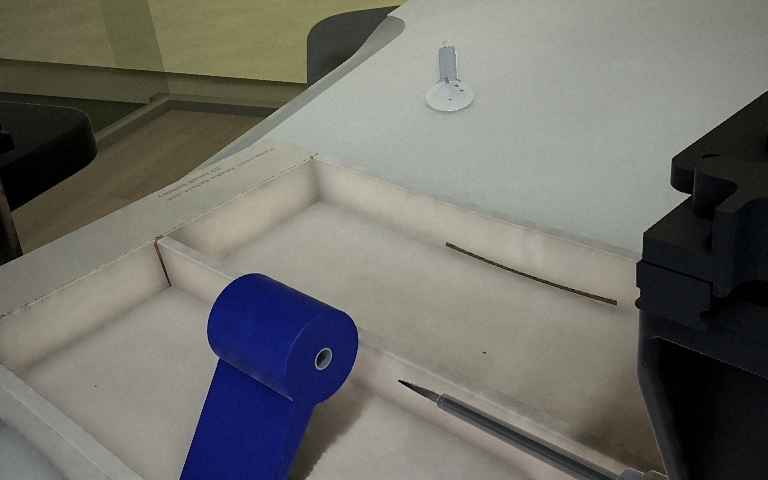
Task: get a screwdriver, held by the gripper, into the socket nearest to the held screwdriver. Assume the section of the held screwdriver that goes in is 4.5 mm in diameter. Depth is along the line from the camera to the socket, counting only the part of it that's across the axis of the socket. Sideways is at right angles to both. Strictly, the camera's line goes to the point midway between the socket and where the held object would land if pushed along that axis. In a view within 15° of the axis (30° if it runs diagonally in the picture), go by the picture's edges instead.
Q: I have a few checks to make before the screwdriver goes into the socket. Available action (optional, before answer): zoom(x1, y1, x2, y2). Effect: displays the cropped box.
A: zoom(290, 240, 530, 480)
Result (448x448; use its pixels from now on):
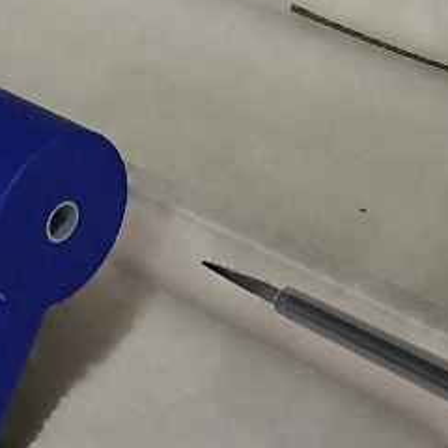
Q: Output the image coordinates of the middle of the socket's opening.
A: (62, 221)
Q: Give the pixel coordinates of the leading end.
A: (208, 262)
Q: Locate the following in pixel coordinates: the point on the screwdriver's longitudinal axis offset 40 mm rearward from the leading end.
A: (434, 374)
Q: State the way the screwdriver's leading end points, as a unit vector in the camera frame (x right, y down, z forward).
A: [-0.70, -0.24, 0.68]
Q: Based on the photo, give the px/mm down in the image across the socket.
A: 6.9
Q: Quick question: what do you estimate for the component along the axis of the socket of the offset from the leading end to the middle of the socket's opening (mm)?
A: 20.0 mm
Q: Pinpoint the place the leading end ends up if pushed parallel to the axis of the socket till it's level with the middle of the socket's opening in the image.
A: (109, 212)
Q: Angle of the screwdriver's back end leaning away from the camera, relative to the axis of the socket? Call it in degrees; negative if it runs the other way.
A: -4.3
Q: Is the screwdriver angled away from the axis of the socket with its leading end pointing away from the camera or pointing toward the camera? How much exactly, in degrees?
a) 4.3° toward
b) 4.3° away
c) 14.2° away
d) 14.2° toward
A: b
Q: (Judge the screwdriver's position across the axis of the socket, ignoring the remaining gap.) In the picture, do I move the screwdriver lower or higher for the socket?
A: Move it lower in the picture.
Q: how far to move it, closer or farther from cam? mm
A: closer, 9.0 mm
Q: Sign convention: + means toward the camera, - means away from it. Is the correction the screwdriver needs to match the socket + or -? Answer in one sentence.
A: The correction is +.
